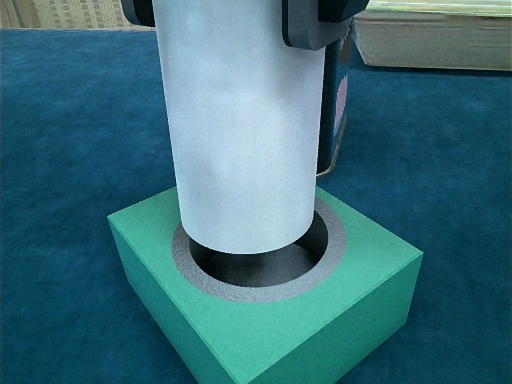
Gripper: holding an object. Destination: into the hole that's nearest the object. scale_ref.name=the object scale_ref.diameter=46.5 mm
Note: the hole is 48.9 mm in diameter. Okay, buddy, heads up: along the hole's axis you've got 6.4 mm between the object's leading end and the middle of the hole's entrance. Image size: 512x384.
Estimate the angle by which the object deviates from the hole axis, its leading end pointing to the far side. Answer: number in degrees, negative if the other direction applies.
-3
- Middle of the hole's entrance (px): (258, 234)
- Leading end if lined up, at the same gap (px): (257, 220)
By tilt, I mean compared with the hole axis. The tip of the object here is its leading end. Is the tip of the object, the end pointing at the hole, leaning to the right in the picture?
No
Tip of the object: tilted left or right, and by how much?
Left by 2°
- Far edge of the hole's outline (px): (255, 193)
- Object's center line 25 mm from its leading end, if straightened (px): (242, 149)
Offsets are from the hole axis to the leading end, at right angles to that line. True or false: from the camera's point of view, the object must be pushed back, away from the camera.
False
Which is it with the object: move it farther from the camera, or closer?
Move it closer to the camera, 6 mm.
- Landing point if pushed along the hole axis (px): (248, 224)
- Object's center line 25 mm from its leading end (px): (245, 147)
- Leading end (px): (247, 211)
